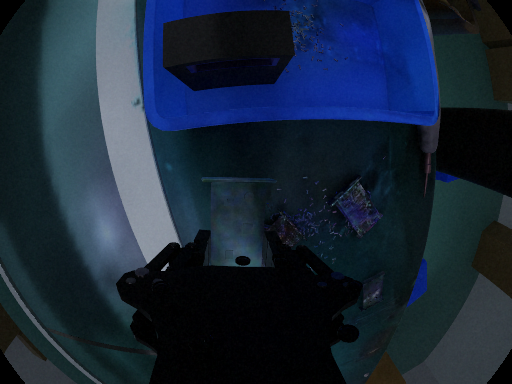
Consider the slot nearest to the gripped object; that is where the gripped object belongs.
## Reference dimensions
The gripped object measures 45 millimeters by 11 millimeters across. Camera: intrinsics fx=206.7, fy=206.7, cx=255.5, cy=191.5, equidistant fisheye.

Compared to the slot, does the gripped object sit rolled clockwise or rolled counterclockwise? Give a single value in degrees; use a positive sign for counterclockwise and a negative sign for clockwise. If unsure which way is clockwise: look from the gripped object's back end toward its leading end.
-14
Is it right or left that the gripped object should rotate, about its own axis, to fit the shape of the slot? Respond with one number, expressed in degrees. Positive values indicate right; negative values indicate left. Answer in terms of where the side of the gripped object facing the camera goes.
-14
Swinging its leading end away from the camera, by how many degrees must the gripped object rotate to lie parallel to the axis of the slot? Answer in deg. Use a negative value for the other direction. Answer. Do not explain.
-7
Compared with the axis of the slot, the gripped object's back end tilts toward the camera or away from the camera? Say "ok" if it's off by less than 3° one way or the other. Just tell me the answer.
Toward
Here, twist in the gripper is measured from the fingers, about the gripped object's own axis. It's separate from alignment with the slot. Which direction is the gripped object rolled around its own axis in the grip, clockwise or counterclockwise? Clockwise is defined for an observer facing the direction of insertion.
Clockwise
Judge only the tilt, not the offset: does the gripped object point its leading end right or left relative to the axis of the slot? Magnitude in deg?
Right, 8°
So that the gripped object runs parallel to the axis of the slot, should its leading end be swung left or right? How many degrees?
Left, 8°
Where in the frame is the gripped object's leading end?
(239,178)
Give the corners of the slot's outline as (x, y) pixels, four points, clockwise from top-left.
(190,65), (274,58), (271,65), (195,72)
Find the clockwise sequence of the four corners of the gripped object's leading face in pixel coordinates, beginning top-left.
(201,176), (270,178), (276,180), (202,178)
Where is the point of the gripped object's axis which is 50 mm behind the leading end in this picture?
(236,253)
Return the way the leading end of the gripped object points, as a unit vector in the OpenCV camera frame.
[0.05, -0.99, -0.16]
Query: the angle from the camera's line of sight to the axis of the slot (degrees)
71°
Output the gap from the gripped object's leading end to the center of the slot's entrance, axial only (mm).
69.6 mm
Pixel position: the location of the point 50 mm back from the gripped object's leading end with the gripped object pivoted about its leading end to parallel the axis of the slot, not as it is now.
(246,249)
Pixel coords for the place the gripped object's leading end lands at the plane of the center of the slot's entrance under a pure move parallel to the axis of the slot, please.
(229,64)
